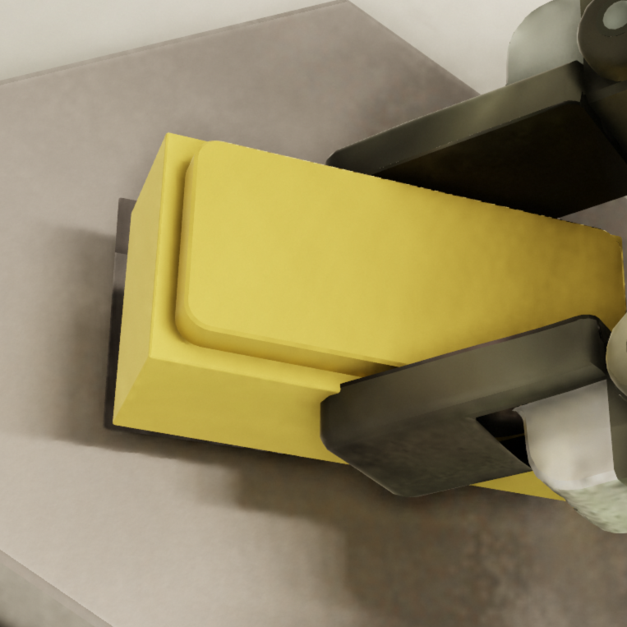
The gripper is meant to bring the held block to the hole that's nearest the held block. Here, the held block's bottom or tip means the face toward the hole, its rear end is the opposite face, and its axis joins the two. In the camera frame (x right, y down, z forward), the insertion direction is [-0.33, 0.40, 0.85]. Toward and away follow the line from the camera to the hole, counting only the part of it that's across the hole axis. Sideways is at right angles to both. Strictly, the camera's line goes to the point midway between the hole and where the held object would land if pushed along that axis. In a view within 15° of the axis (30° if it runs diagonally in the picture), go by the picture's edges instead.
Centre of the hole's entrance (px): [348, 348]
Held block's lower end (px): [352, 359]
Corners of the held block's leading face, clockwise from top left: [131, 212], [557, 302], [566, 501], [112, 425]
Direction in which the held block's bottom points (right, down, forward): [-0.35, 0.39, 0.86]
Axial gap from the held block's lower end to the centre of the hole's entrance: 7 mm
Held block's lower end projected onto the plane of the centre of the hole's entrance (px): [335, 382]

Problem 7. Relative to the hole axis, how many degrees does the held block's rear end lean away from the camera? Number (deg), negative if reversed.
0

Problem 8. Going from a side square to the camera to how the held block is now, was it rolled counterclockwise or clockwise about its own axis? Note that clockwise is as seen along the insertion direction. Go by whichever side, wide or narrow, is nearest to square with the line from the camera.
Counterclockwise

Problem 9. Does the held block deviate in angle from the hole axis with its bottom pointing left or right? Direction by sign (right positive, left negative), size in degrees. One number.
-1

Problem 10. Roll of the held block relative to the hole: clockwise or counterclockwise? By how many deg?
1 degree clockwise

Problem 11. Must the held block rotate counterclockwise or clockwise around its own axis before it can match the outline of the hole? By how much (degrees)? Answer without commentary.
1 degree counterclockwise

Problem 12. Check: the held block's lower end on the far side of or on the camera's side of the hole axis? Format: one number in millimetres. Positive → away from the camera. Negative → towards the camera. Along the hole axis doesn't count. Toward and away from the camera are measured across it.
-6

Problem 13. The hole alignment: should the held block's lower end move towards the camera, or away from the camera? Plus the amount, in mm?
6 mm away
